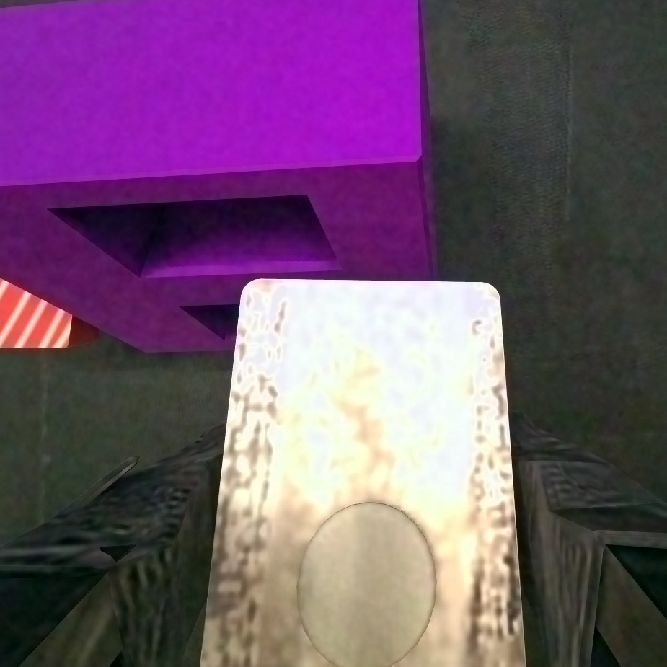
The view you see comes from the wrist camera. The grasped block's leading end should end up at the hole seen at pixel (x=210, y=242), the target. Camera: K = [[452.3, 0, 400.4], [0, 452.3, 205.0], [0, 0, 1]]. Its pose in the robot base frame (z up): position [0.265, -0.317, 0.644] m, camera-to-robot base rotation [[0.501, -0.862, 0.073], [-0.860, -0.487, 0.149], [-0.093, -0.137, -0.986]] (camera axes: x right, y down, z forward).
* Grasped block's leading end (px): (372, 291)
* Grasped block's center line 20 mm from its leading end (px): (369, 426)
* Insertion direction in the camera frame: [0.01, -0.83, 0.56]
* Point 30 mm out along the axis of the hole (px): (147, 465)
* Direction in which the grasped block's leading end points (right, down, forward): [0.01, -0.95, 0.33]
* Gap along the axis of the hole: 4.4 mm
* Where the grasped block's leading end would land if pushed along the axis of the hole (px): (373, 267)

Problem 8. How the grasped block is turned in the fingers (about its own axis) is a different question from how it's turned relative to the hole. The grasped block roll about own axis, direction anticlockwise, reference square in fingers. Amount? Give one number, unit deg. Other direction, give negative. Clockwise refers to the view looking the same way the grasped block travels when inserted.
-1

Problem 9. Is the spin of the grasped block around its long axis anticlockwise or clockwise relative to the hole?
Clockwise

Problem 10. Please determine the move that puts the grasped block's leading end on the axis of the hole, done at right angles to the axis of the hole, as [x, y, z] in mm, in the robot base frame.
[-9.0, 22.8, 9.4]

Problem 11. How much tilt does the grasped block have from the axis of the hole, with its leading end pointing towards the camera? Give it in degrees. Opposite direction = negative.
15

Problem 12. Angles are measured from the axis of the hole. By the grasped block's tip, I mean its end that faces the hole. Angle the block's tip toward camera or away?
away

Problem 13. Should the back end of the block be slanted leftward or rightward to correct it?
It should be slanted leftward.

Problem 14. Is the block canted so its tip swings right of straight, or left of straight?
Left

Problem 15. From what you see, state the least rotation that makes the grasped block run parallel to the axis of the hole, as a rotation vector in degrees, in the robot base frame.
[-8, 13, 1]

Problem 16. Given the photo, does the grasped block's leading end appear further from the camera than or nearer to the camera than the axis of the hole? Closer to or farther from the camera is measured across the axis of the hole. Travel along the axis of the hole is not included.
Further

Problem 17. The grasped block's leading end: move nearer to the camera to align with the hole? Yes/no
Yes

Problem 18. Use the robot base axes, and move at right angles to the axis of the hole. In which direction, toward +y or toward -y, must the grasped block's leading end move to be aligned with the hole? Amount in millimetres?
22.8 mm +y
